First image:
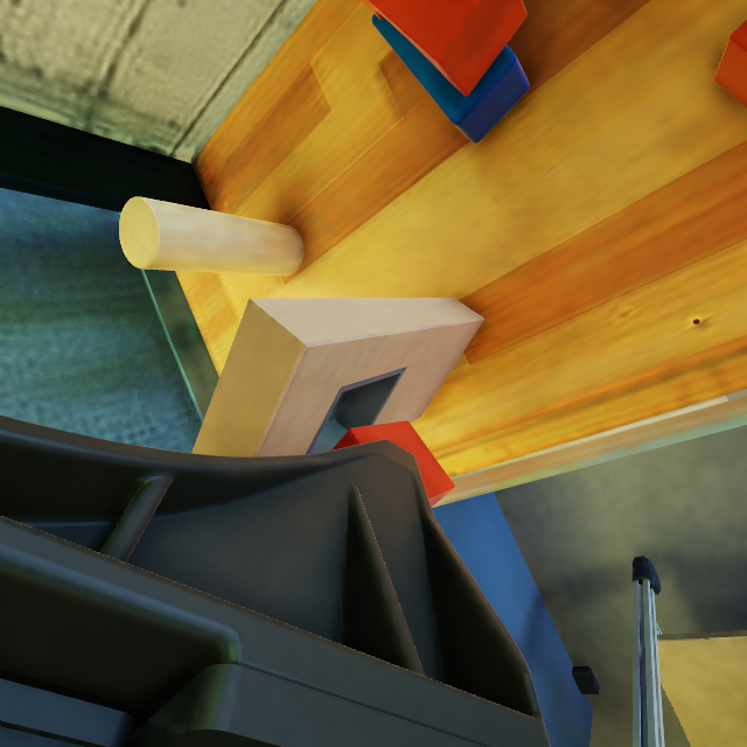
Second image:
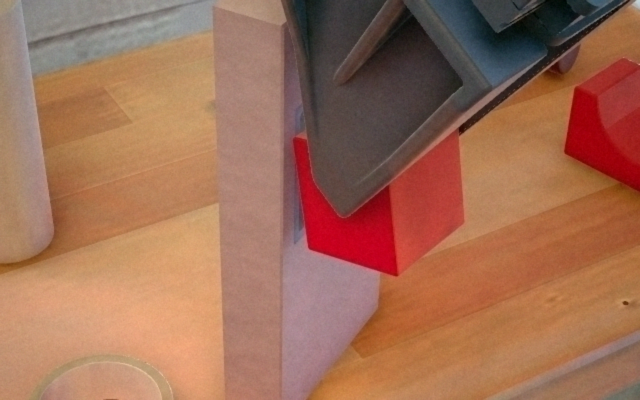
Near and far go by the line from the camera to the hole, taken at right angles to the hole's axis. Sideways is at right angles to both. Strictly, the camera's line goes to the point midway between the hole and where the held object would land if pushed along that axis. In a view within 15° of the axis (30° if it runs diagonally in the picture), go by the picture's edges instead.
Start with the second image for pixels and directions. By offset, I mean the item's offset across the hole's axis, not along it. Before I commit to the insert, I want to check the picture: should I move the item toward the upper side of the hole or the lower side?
Move it toward the upper side in the picture.

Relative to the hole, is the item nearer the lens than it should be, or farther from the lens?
Nearer

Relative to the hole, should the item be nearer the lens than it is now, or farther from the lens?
Farther

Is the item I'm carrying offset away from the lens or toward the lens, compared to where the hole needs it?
It's offset toward the lens.

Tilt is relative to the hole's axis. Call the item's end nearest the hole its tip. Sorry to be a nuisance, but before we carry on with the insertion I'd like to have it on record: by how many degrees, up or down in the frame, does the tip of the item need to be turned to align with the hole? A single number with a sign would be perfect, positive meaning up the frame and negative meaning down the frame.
+3°

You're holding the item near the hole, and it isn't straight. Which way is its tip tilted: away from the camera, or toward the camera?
away

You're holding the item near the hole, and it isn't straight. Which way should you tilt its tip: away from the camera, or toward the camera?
toward

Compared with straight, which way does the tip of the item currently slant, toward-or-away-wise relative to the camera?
Away from the camera

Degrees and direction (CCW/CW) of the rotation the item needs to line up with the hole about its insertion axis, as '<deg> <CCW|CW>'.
2 CCW
